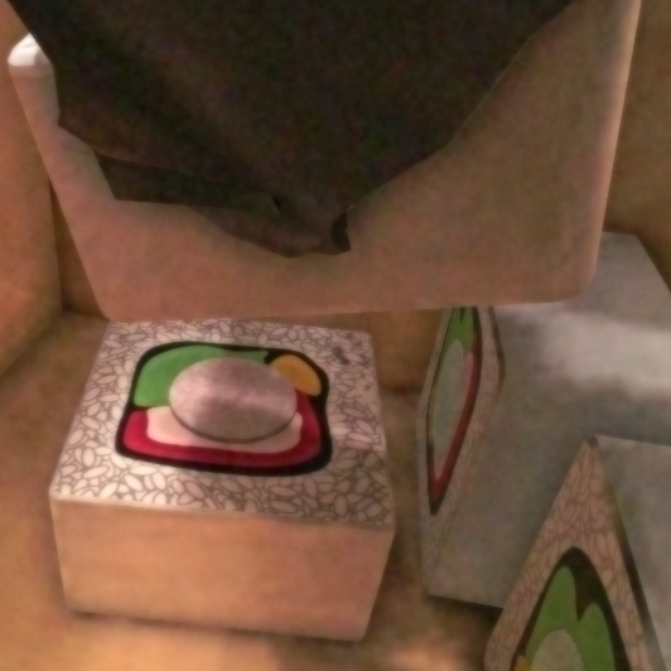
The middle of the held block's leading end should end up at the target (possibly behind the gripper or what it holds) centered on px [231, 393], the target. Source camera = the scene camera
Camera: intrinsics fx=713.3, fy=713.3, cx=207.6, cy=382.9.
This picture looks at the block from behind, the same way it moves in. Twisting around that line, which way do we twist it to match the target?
Counterclockwise.

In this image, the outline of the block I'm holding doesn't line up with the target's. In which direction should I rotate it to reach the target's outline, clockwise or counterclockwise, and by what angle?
Counterclockwise, 8°.

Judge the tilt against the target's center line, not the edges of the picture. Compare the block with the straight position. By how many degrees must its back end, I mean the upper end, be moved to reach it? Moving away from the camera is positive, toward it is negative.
+5°

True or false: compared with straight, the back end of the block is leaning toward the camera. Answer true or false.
true

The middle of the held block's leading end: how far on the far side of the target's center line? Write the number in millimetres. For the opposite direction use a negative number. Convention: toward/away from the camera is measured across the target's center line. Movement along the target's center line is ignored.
-3.4

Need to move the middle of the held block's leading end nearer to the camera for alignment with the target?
No

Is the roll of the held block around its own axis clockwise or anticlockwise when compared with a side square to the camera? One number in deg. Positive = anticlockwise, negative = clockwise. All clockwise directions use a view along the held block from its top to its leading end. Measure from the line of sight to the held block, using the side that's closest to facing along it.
-8
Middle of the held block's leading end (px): [340, 202]
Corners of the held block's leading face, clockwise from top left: [196, 138], [536, 94], [597, 317], [94, 336]
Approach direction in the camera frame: [-0.03, 0.78, 0.62]
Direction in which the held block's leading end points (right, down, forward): [0.22, 0.73, 0.65]
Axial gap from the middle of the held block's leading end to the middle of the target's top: 27.3 mm
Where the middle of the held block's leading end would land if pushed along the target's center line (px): [306, 420]
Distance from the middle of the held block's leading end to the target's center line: 9.8 mm
